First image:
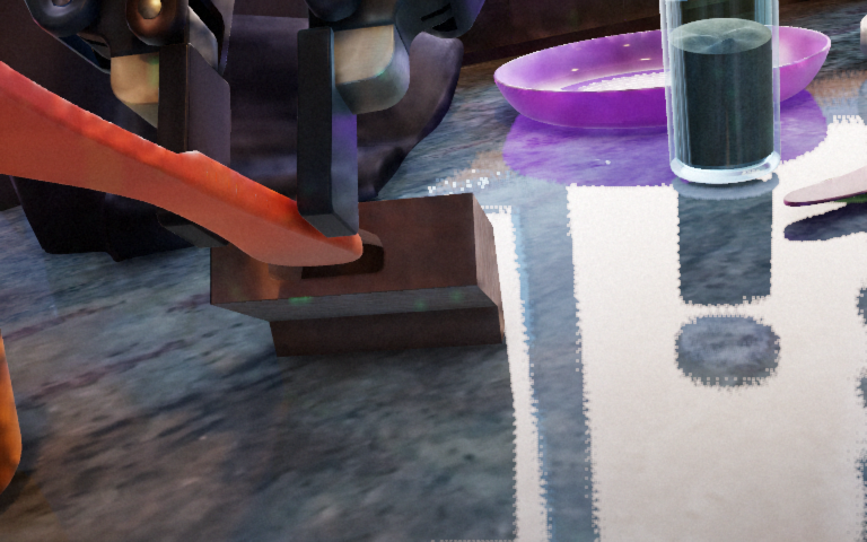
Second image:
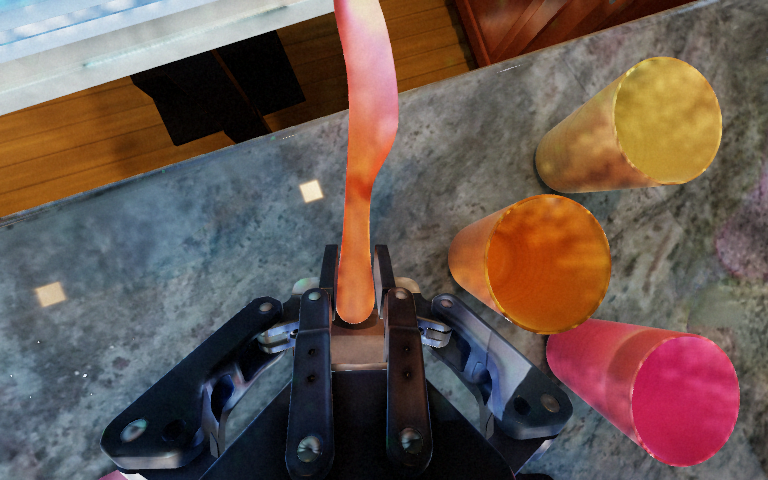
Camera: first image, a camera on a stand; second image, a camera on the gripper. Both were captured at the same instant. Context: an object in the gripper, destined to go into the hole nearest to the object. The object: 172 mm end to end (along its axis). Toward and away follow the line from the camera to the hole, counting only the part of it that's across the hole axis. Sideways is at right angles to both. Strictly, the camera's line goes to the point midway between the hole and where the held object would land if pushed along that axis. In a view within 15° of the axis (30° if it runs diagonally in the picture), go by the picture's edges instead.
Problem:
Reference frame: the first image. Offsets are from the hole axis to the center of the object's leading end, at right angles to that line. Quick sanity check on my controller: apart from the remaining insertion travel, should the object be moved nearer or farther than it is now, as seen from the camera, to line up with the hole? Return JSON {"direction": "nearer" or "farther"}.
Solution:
{"direction": "farther"}
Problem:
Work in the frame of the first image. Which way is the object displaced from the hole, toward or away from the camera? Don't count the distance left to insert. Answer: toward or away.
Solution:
toward
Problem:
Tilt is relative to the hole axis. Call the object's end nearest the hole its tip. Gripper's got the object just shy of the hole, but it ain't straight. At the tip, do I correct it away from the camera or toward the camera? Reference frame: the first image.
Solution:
Toward
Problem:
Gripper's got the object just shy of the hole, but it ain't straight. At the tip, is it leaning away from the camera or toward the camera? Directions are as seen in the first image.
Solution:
Away
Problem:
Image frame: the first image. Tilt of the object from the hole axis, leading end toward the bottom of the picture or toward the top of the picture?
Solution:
Up
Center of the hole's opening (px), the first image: (325, 250)
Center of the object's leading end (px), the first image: (327, 249)
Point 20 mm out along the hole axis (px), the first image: (297, 234)
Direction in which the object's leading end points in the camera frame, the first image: [0.18, 0.11, 0.98]
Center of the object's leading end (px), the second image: (353, 320)
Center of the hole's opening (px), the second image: (354, 321)
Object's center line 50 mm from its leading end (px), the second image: (357, 253)
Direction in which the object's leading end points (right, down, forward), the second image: [-0.09, 0.88, 0.46]
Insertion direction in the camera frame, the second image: [-0.11, 0.86, 0.50]
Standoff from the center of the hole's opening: 1 mm
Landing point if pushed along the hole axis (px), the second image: (353, 321)
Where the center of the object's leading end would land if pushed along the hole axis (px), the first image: (328, 250)
